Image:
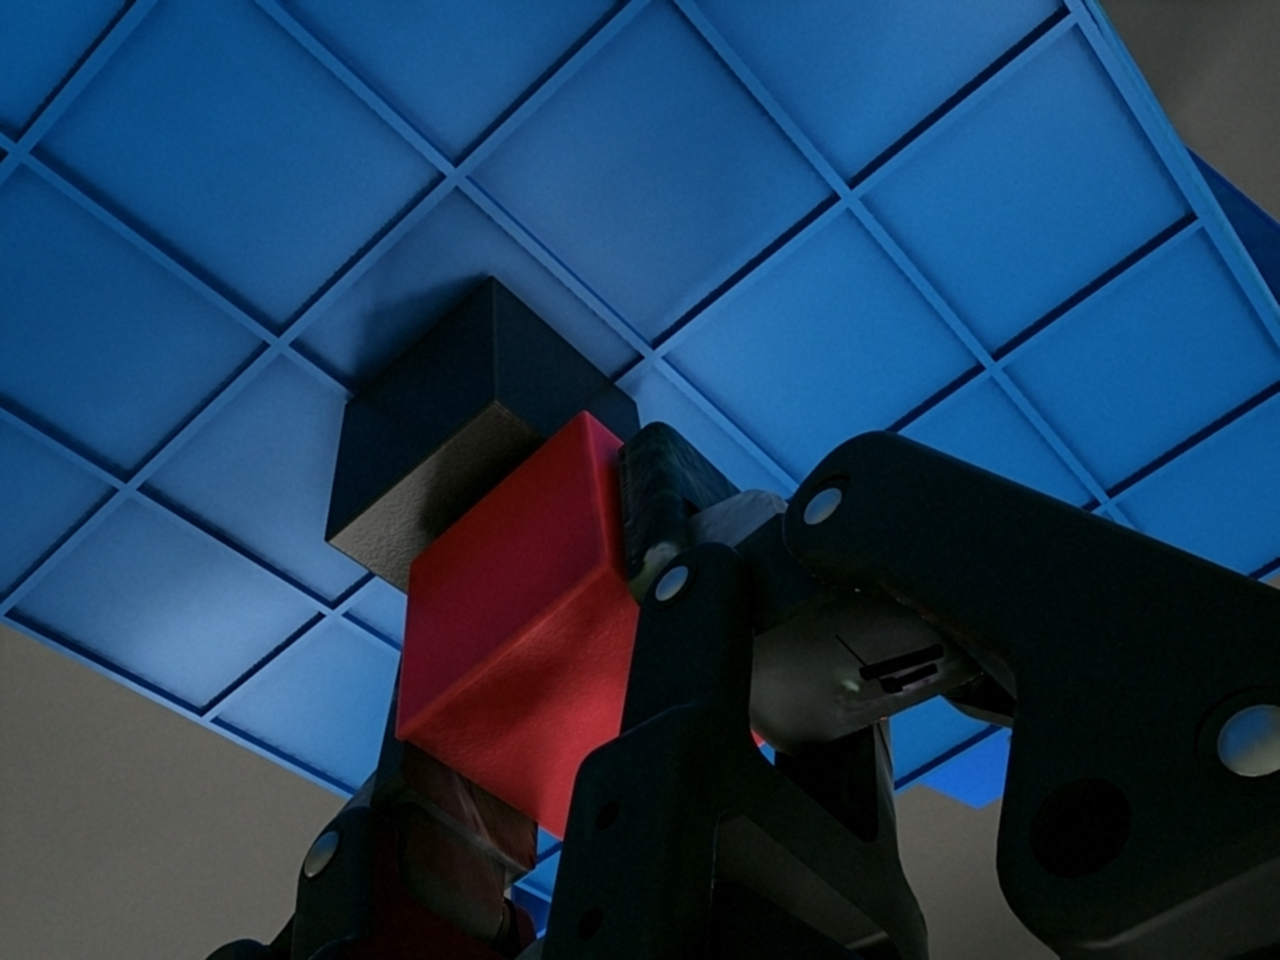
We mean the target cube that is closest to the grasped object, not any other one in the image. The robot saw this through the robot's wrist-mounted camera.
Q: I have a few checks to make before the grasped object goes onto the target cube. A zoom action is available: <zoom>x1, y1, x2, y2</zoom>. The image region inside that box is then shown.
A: <zoom>210, 170, 1000, 960</zoom>
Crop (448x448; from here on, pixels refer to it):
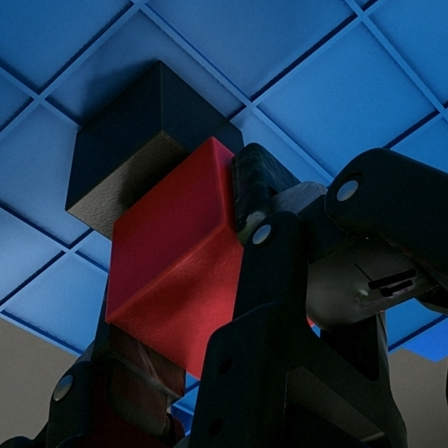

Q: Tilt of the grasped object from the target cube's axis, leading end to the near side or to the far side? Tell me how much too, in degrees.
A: far side, 6 deg

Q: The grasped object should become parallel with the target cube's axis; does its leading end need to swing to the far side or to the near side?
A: near side

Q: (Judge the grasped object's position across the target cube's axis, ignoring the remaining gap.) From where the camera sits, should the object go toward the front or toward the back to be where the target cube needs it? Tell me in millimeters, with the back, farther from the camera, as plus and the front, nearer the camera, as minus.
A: -1.3 mm

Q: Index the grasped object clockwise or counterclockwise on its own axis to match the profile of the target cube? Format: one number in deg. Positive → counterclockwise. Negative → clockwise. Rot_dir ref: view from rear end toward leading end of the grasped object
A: -1

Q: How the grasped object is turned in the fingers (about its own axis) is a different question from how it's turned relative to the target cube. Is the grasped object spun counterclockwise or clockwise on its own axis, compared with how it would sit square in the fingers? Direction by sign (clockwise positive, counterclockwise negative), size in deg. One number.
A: 0

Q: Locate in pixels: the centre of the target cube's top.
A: (161,209)

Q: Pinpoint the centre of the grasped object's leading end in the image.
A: (210,219)

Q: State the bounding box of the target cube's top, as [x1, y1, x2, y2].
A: [62, 128, 257, 276]

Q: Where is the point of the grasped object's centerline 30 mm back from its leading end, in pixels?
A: (220,300)

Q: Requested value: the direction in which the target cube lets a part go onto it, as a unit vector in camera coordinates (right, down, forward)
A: [-0.11, -0.62, 0.78]

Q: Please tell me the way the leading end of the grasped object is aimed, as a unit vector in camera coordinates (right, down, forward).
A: [-0.11, -0.54, 0.84]

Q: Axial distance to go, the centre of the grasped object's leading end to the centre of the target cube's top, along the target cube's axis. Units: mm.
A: 3.7 mm

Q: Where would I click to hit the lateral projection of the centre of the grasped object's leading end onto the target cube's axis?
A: (162,218)

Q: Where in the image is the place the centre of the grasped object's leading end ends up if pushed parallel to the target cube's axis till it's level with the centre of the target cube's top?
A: (209,209)
